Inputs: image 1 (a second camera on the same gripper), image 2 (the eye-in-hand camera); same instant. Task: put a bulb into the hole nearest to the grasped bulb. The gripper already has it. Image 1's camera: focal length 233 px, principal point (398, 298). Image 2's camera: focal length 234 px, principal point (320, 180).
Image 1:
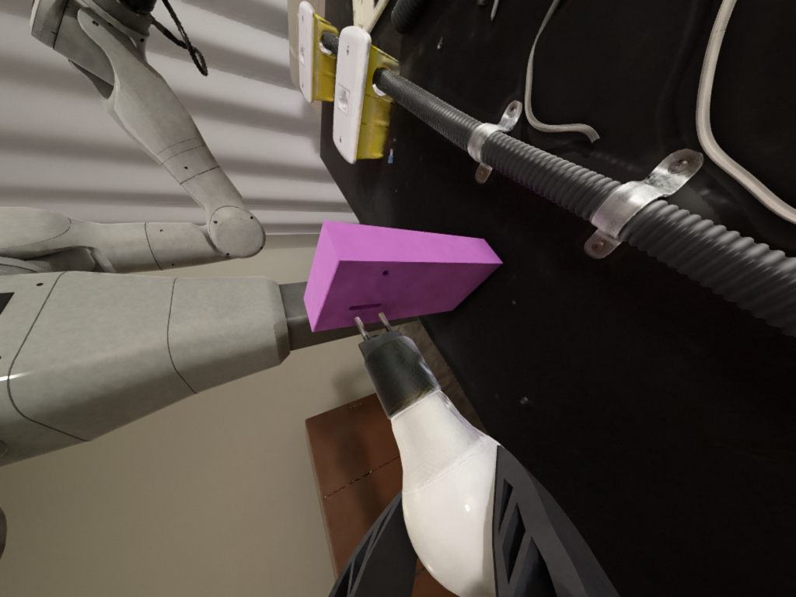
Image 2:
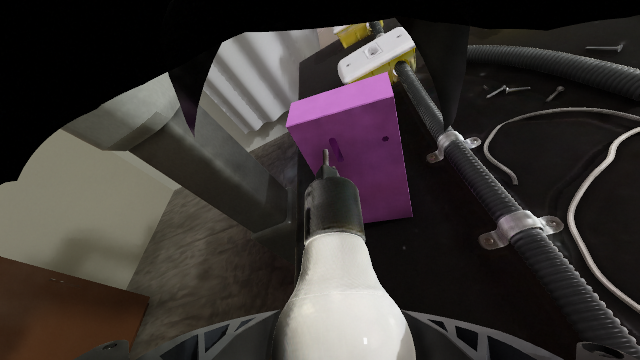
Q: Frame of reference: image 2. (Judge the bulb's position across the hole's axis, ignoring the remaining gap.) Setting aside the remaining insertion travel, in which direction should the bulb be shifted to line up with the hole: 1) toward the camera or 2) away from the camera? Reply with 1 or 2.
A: 1

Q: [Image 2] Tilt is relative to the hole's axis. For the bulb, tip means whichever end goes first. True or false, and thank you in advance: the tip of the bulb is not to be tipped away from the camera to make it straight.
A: False

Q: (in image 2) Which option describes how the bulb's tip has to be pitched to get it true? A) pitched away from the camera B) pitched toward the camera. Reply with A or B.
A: A

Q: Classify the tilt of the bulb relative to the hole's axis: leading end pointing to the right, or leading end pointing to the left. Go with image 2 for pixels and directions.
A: Left

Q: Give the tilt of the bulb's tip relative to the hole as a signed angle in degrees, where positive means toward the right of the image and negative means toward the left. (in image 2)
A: -5°

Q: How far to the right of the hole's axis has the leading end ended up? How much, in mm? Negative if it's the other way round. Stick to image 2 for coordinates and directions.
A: -5

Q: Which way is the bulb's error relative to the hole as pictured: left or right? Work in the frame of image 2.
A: Left
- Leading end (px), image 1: (368, 315)
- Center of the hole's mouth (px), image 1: (365, 306)
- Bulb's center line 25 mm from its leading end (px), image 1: (385, 347)
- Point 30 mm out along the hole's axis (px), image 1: (382, 347)
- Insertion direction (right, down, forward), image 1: [-0.39, -0.81, 0.44]
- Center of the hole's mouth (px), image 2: (336, 150)
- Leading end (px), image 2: (329, 159)
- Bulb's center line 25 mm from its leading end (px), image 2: (331, 187)
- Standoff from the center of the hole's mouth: 3 mm
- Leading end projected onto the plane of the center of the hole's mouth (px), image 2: (329, 155)
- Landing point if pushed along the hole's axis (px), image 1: (367, 311)
